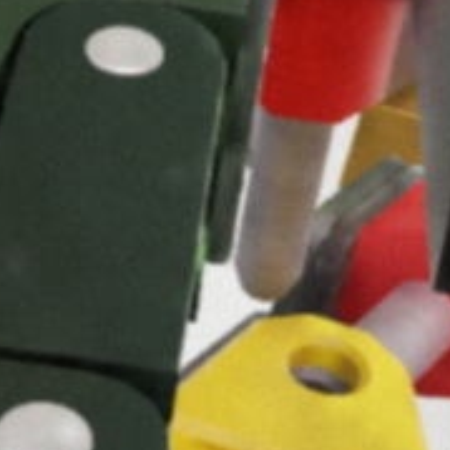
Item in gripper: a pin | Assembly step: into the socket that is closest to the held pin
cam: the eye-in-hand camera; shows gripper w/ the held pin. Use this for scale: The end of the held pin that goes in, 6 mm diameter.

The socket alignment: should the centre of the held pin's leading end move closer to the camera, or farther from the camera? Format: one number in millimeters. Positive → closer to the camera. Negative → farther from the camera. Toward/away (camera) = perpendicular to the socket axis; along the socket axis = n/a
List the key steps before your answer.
Leading end at [264, 282], socket at [325, 366]
Gap along the axis ≈ 2.4 mm
Pushed straight in, it lands at [257, 303]
Its miss has a component of 38.0 px farther from the camera
Scale that way ≈ 6.93 px/mm
Offset = 38.0 / 6.93 = 5.5 mm
Answer: 5.5
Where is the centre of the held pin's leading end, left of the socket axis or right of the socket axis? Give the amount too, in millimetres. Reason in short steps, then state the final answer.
Leading end at [264, 282], socket at [325, 366]
Gap along the axis ≈ 2.4 mm
Pushed straight in, it lands at [257, 303]
Its miss has a component of 83.9 px left
Scale that way ≈ 11.59 px/mm
Offset = 83.9 / 11.59 = 7.2 mm
Answer: left, 7.2 mm
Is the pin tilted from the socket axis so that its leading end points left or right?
right
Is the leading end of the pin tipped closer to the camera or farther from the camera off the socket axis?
farther
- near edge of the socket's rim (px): [319, 388]
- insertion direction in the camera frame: [-0.23, 0.83, 0.51]
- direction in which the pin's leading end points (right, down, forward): [-0.12, 0.70, 0.70]
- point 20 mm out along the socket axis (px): [389, 176]
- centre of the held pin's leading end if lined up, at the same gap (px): [333, 344]
